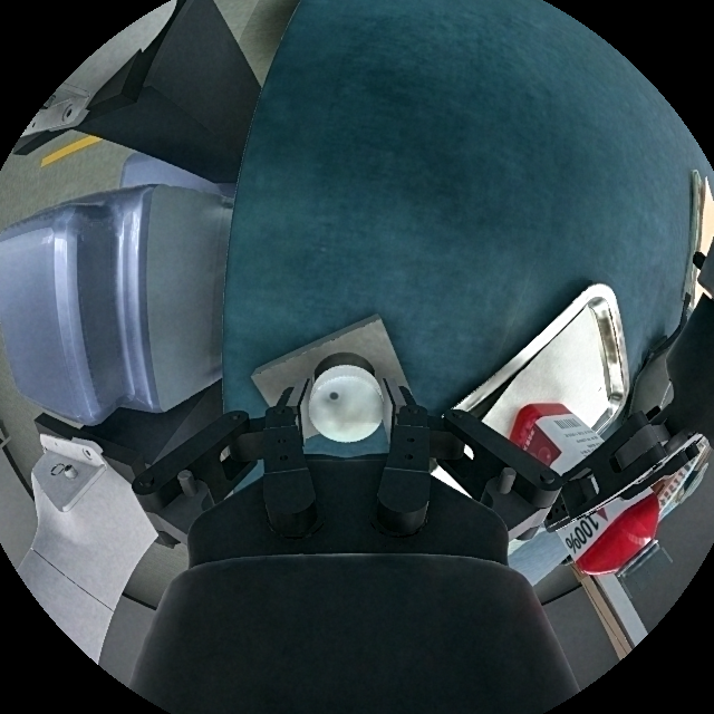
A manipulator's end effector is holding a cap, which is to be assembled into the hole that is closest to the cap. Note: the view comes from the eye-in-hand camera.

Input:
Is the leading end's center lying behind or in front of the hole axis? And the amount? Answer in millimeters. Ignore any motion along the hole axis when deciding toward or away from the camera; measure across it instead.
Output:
0 mm

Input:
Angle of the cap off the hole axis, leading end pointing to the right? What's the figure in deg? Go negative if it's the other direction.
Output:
0

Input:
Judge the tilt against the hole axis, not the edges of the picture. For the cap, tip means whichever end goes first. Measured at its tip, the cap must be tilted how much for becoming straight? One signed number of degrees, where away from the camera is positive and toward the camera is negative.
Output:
-5°
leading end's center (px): [346, 397]
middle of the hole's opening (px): [344, 382]
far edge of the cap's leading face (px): [347, 427]
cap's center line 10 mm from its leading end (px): [346, 405]
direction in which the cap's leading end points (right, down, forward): [-0.05, -0.30, 0.95]
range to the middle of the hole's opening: 18.1 cm
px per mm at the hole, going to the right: 1.5
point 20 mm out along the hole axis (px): [345, 397]
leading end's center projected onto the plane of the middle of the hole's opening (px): [345, 381]
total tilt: 5°
